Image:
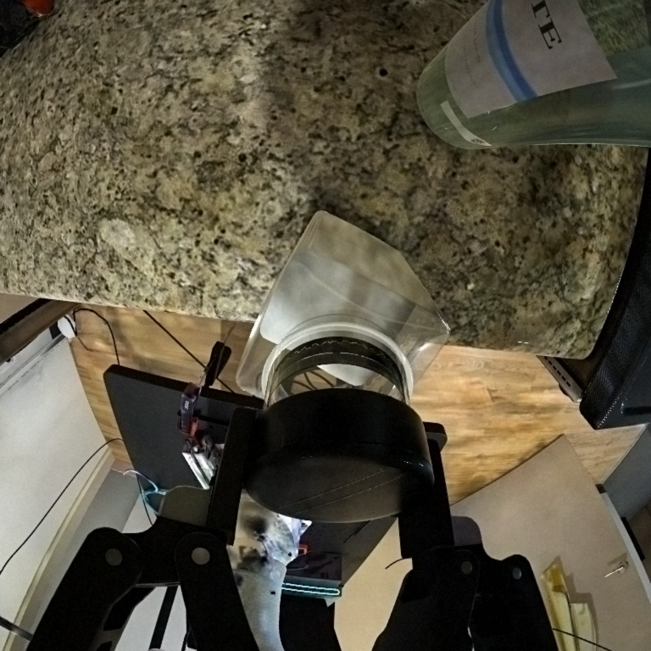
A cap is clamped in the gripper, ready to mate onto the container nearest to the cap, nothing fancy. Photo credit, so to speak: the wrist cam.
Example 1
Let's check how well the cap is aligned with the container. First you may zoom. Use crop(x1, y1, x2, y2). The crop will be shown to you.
crop(250, 300, 510, 560)
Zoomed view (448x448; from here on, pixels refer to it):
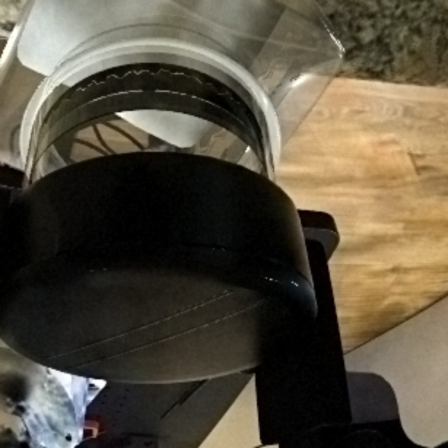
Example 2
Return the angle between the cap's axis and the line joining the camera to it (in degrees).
59 deg
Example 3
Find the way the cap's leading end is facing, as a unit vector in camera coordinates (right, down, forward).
[0.02, -0.61, 0.79]
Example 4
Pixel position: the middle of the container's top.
(149, 210)
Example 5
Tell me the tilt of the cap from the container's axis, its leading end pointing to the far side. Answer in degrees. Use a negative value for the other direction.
-11
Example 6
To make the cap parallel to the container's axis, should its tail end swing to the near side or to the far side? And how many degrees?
near side, 11 deg
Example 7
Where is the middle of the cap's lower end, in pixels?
(152, 244)
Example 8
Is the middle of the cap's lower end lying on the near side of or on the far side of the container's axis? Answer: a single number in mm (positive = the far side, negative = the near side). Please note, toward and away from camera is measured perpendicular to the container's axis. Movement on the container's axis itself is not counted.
+4
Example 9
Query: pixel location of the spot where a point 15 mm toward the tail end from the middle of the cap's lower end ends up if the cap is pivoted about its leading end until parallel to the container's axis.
(150, 309)
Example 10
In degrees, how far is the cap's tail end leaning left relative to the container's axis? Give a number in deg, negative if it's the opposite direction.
-1
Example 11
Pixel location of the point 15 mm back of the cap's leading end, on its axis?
(152, 317)
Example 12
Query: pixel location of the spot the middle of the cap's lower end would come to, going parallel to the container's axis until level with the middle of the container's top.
(152, 224)
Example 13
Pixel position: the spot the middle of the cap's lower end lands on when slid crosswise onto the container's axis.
(148, 230)
